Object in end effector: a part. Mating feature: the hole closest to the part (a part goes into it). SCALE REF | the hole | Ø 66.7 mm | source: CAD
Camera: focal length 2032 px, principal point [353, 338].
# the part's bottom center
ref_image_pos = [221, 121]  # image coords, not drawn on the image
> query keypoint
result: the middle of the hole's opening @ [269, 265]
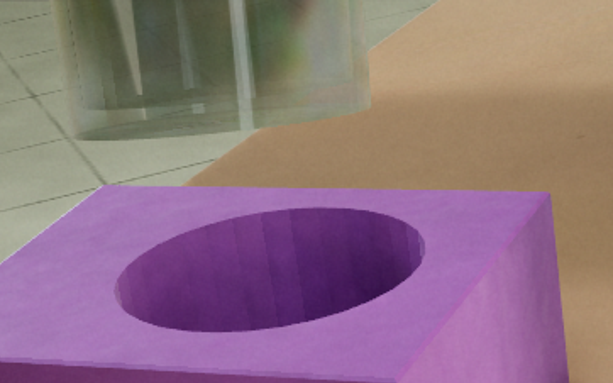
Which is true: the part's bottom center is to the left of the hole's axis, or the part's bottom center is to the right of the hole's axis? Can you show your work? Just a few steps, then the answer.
Bottom at [221, 121], hole at [269, 265]
Gap along the axis ≈ 33.9 mm
Pushed straight in, it lands at [246, 272]
Its miss has a component of 23.8 px left
Scale that way ≈ 4.71 px/mm
Offset = 23.8 / 4.71 = 5.1 mm
Final answer: left
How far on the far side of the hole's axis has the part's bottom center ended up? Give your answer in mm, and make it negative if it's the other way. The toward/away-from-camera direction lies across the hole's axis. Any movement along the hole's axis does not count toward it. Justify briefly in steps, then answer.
Bottom at [221, 121], hole at [269, 265]
Gap along the axis ≈ 33.9 mm
Pushed straight in, it lands at [246, 272]
Its miss has a component of 3.0 px to the near side
Scale that way ≈ 1.74 px/mm
Offset = 3.0 / 1.74 = 1.7 mm
Final answer: -1.7
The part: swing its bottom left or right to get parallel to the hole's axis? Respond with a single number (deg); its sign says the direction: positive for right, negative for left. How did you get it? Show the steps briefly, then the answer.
Bottom at [221, 121]
20 mm back along its center line: [210, 22]
If it were straight, that would be at [205, 26]
The difference has a component of 5.5 px right
At about 4.95 px/mm, that's 5.5 / 4.95 = 1.1 mm
Its tail end leans asin(1.1 / 20) = 3° that way, so its bottom points left
Final answer: 3
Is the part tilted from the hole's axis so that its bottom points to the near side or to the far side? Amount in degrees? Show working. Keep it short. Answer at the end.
If it were straight, the part would be seen about 73° from end-on
It's seen about 86° from end-on
Its tail end leans 86 - 73 = 13° to the far side, so its bottom points to the near side
Final answer: near side, 13°
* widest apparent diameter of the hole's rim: 314 px
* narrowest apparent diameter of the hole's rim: 115 px
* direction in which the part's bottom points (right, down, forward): [0.10, 0.98, 0.18]
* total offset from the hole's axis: 5.4 mm
